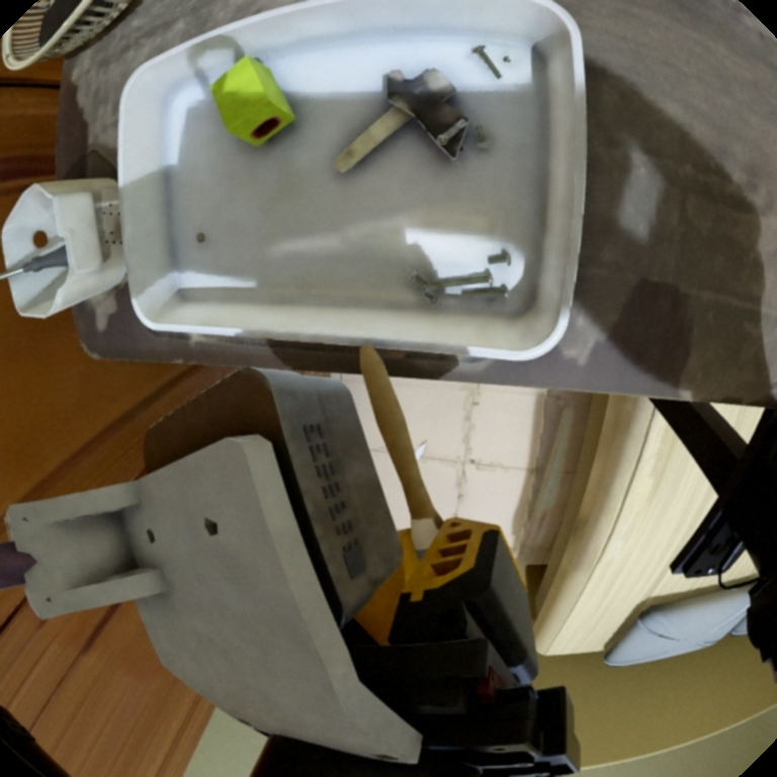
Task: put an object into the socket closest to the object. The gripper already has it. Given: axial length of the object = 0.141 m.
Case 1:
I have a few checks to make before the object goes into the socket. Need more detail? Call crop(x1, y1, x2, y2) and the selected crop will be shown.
crop(120, 30, 530, 440)
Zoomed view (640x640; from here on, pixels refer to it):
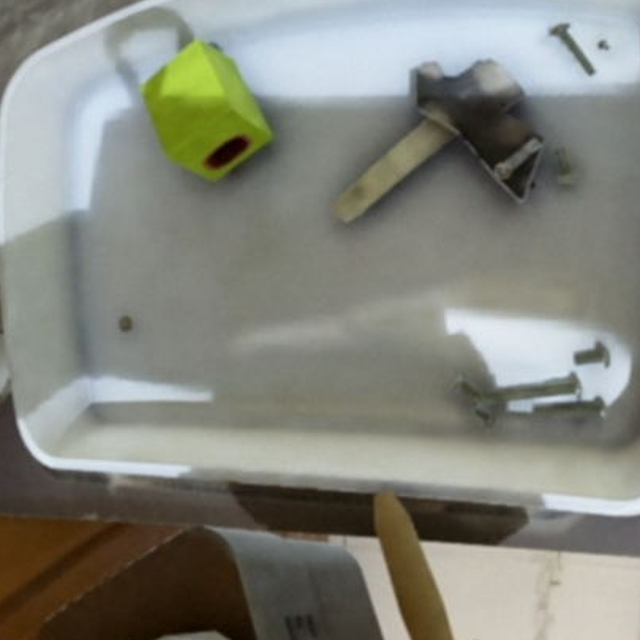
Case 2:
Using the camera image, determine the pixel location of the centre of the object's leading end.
[382, 494]
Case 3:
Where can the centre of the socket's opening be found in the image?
[227, 152]
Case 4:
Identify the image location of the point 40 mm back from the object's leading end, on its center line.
[428, 628]
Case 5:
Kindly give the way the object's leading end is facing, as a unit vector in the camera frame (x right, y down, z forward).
[-0.32, -0.93, 0.15]
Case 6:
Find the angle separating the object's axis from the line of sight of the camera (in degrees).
74 deg
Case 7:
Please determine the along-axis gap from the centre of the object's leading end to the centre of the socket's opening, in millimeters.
124.5 mm
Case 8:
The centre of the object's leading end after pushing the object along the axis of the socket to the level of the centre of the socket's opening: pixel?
[227, 159]
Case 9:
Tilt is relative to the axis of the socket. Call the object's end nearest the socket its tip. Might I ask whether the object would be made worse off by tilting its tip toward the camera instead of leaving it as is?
No
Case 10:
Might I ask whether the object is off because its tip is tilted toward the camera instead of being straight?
No
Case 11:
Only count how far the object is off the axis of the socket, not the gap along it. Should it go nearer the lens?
Yes
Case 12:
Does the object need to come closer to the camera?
Yes.
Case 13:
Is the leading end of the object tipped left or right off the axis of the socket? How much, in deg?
Right, 6 deg
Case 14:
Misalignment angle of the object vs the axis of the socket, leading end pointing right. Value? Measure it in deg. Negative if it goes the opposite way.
+6
